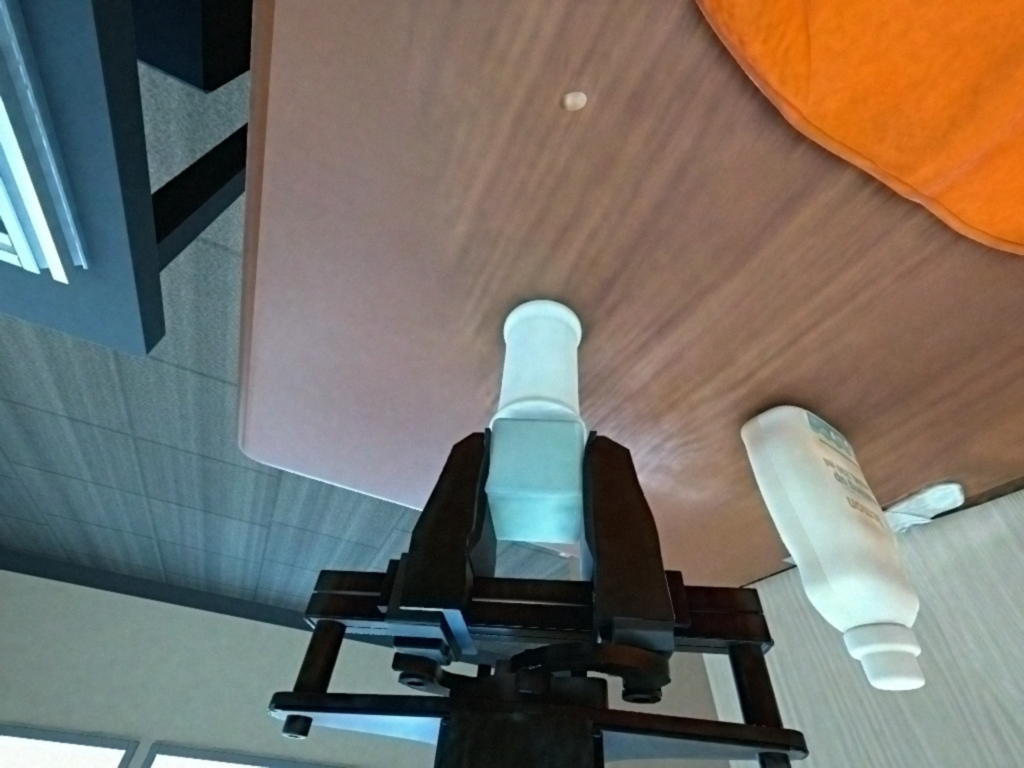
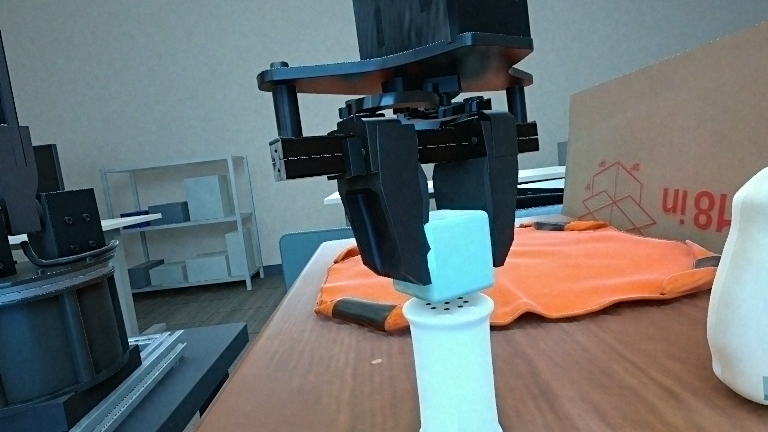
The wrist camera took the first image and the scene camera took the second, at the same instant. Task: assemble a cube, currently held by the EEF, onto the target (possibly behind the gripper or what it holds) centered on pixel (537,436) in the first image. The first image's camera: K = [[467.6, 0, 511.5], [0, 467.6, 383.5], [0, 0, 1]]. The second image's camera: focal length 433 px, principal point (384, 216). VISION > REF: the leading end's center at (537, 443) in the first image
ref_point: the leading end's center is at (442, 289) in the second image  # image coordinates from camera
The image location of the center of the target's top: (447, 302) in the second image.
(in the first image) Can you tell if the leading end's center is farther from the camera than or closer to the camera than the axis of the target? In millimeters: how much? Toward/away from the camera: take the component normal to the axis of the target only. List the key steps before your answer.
The first image: leading end at (537, 443), target at (537, 436)
The second image: leading end at (442, 289), target at (447, 302)
Let g be the gap along the axis, d the offset away from the first image's camera, and s the offset to the right in the first image
s ≈ 0.2 mm
In the first image it looks 2.1 mm out along the axis: 0.8 g + 0.6 d = 2.1
In the second image it looks 4.3 mm out along the axis: 0.95 g - 0.26 d + 0.18 s = 4.3
Solving: g = 4.0 mm, d = -1.8 mm
Final answer: closer, 1.8 mm
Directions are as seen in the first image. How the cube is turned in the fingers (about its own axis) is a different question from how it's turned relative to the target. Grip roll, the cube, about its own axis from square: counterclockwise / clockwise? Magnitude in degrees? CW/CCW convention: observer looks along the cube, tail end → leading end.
clockwise, 3°
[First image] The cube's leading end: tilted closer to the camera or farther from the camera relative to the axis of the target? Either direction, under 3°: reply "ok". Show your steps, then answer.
If it were straight, the cube would be seen about 54° from end-on
It's seen about 53° from end-on
Its tail end leans 54 - 53 = 1° closer to the camera, so its leading end points farther from the camera
Final answer: ok
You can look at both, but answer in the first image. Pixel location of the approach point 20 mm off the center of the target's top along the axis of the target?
(534, 495)
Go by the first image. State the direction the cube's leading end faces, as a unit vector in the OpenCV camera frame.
[0.07, -0.72, 0.69]
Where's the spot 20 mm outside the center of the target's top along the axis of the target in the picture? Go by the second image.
(440, 242)
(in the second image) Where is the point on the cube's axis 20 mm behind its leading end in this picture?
(436, 229)
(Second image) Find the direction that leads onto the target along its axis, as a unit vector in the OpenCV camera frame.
[0.11, 0.99, 0.11]
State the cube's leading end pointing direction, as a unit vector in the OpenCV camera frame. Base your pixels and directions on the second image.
[0.12, 0.99, 0.10]
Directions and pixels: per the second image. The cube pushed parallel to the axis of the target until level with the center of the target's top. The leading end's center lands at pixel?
(444, 301)
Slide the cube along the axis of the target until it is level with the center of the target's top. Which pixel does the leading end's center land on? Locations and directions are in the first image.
(538, 432)
